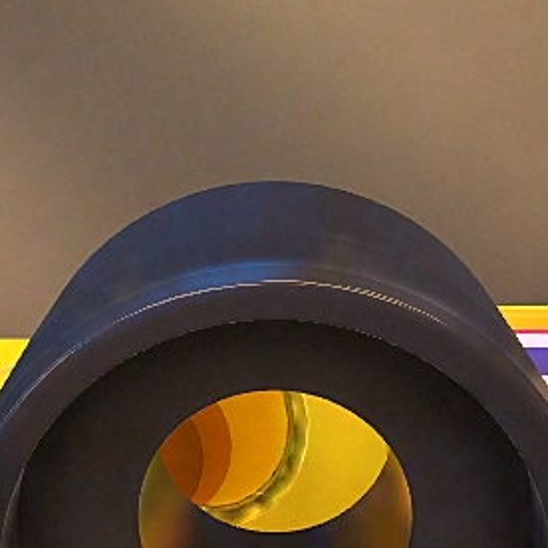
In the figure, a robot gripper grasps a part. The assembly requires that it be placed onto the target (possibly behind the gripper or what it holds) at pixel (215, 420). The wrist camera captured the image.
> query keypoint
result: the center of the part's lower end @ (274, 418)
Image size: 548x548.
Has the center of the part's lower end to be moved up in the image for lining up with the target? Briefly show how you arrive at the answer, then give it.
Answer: Leading end at (274, 418), target at (215, 420)
Gap along the axis ≈ 20.4 mm
Pushed straight on, it lands at (221, 442)
Its miss has a component of 21.6 px down in the image
Scale that way ≈ 10.45 px/mm
Offset = 21.6 / 10.45 = 2.1 mm
=> Yes
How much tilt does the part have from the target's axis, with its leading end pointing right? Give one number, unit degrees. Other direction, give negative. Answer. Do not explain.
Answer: 12
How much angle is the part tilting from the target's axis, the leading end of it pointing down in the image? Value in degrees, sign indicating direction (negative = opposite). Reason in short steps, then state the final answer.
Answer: Leading end at (274, 418)
10 mm back along its center line: (274, 482)
If it were straight, that would be at (305, 403)
The difference has a component of 76.7 px down in the image
At about 13.13 px/mm, that's 76.7 / 13.13 = 5.8 mm
Its tail end leans asin(5.8 / 10) = 35° that way, so its leading end points up in the image
=> -35
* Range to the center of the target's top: 14.5 cm
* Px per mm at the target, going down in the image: 10.4
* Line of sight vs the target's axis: 14°
